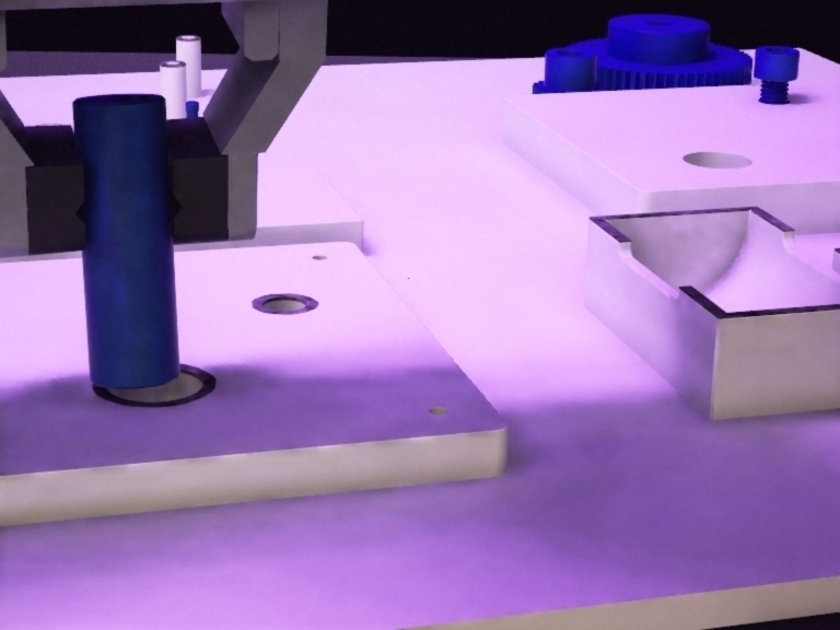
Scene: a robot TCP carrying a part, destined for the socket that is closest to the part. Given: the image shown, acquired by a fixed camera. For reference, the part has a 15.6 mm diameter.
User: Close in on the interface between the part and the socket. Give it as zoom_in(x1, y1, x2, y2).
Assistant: zoom_in(0, 90, 480, 570)
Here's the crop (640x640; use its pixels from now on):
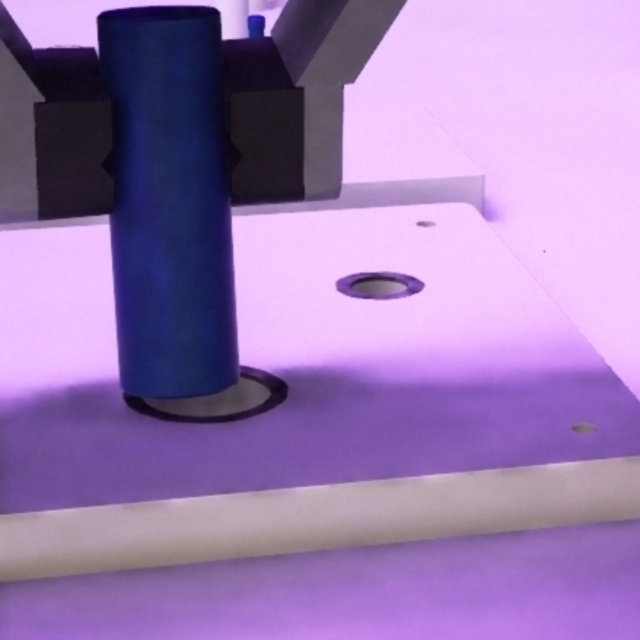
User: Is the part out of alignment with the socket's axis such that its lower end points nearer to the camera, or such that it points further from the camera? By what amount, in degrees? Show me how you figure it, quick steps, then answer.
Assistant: If it were straight, the part would be seen about 69° from end-on
It's seen about 76° from end-on
Its top leans 76 - 69 = 7° further from the camera, so its lower end points nearer to the camera
So: 7° nearer
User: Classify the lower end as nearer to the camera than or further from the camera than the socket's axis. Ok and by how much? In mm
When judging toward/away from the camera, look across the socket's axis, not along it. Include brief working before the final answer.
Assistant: Lower end at (180, 385), socket at (206, 392)
Gap along the axis ≈ 3.1 mm
Pushed straight in, it lands at (181, 406)
Its miss has a component of 13.5 px nearer to the camera
Scale that way ≈ 2.77 px/mm
Offset = 13.5 / 2.77 = 4.9 mm
So: 4.9 mm nearer
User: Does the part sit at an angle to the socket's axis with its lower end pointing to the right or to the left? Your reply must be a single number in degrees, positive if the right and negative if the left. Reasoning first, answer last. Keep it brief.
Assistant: Lower end at (180, 385)
30 mm back along its center line: (167, 158)
If it were straight, that would be at (173, 164)
The difference has a component of 6.4 px to the left
At about 7.92 px/mm, that's 6.4 / 7.92 = 0.8 mm
Its top leans asin(0.8 / 30) = 2° that way, so its lower end points to the right
So: 2
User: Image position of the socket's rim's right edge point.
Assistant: (271, 390)
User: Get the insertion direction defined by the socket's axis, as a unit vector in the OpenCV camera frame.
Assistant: [-0.02, 0.94, 0.33]
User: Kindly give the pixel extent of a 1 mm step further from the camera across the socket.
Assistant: 2.7
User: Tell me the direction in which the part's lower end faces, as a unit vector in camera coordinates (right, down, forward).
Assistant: [0.02, 0.98, 0.21]
